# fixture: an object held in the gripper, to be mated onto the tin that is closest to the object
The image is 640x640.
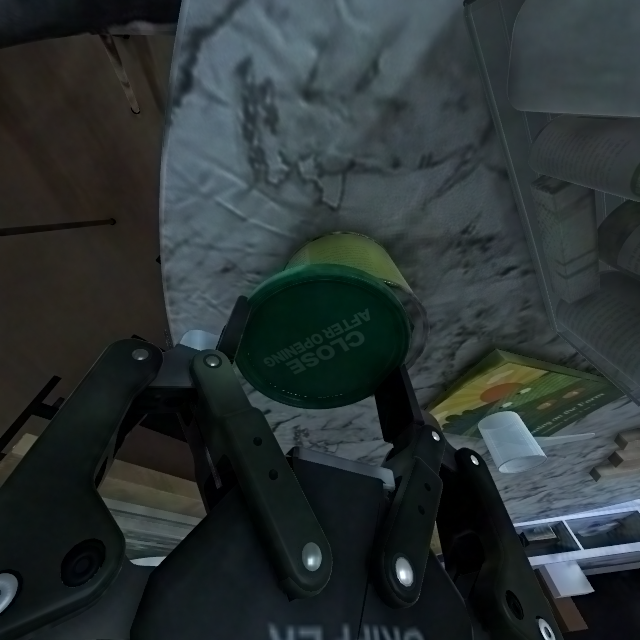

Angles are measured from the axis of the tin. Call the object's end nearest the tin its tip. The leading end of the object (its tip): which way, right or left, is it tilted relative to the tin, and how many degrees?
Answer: Right, 2°
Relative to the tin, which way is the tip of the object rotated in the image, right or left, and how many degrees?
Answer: Right, 2 degrees
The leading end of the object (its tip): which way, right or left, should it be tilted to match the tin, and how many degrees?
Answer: Left, 2°
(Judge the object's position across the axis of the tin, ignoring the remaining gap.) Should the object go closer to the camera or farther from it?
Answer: Farther
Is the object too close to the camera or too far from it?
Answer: Too close
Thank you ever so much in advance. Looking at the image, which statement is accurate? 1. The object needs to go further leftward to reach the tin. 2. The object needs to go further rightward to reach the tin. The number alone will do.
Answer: 2
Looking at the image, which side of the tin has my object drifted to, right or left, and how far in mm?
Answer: Left, 16.6 mm
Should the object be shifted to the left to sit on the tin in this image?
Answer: No
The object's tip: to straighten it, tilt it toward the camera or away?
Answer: Toward, by 4°.
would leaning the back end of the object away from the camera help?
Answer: yes
